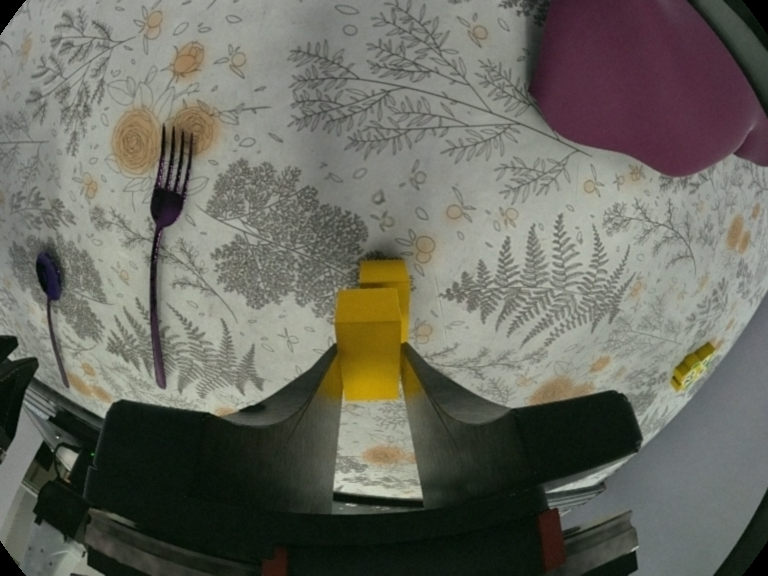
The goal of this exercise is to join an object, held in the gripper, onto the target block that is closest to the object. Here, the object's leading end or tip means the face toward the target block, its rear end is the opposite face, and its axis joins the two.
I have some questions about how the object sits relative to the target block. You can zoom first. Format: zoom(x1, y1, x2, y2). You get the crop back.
zoom(300, 230, 480, 410)
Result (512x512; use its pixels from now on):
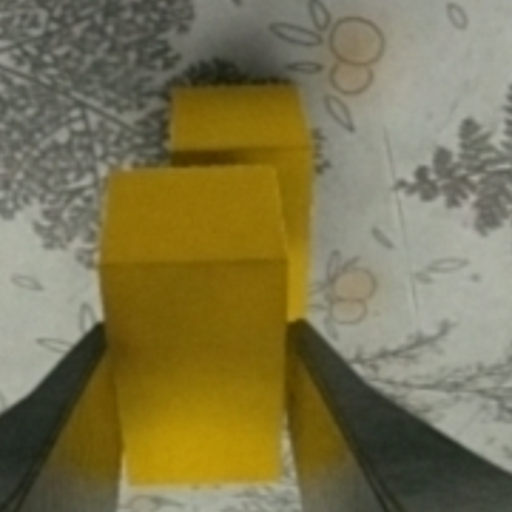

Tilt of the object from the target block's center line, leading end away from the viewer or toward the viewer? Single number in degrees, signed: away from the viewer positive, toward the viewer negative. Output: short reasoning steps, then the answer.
Leading end at (196, 286)
20 mm back along its center line: (198, 368)
If it were straight, that would be at (198, 366)
The difference has a component of 2.1 px away from the viewer
At about 4.57 px/mm, that's 2.1 / 4.57 = 0.5 mm
Its rear end leans asin(0.5 / 20) = 1° that way, so its leading end points toward the viewer
Final answer: -1

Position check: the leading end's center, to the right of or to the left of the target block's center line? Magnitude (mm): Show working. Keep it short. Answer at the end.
Leading end at (196, 286), target block at (243, 263)
Gap along the axis ≈ 11.2 mm
Pushed straight on, it lands at (196, 248)
Its miss has a component of 46.3 px to the left
Scale that way ≈ 5.4 px/mm
Offset = 46.3 / 5.4 = 8.6 mm
Final answer: left, 8.6 mm

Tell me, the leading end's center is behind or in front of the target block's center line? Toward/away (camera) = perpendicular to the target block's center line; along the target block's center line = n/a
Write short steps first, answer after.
Leading end at (196, 286), target block at (243, 263)
Gap along the axis ≈ 11.2 mm
Pushed straight on, it lands at (196, 248)
Its miss has a component of 17.6 px toward the viewer
Scale that way ≈ 4.31 px/mm
Offset = 17.6 / 4.31 = 4.1 mm
Final answer: in front
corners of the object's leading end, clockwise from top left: (108, 167), (274, 162), (270, 383), (133, 388)
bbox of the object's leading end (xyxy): [108, 162, 274, 388]
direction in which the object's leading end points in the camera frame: [-0.05, -0.53, 0.84]
